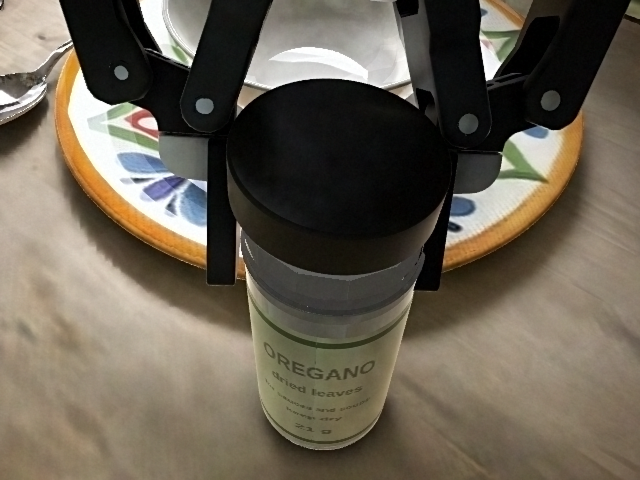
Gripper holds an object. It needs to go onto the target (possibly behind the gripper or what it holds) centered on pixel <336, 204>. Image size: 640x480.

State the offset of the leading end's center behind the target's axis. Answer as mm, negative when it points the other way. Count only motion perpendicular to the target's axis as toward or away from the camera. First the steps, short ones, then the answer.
Leading end at (334, 189), target at (336, 204)
Gap along the axis ≈ 2.5 mm
Pushed straight on, it lands at (333, 196)
Its miss has a component of 7.3 px away from the viewer
Scale that way ≈ 3.07 px/mm
Offset = 7.3 / 3.07 = 2.4 mm
Final answer: 2.4
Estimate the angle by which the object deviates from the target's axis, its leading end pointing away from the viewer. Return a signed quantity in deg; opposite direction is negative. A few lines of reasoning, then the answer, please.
Leading end at (334, 189)
10 mm back along its center line: (339, 159)
If it were straight, that would be at (337, 159)
The difference has a component of 0.5 px toward the viewer
At about 3.08 px/mm, that's 0.5 / 3.08 = 0.2 mm
Its upper end leans asin(0.2 / 10) = 1° that way, so its leading end points away from the viewer
Final answer: 1
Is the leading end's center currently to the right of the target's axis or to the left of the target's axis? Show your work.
Leading end at (334, 189), target at (336, 204)
Gap along the axis ≈ 2.5 mm
Pushed straight on, it lands at (333, 196)
Its miss has a component of 3.1 px to the left
Scale that way ≈ 4.15 px/mm
Offset = 3.1 / 4.15 = 0.7 mm
Final answer: left
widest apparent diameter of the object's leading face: 212 px
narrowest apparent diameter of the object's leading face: 156 px
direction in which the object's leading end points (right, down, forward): [-0.10, 0.61, 0.79]
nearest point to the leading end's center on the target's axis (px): (336, 196)
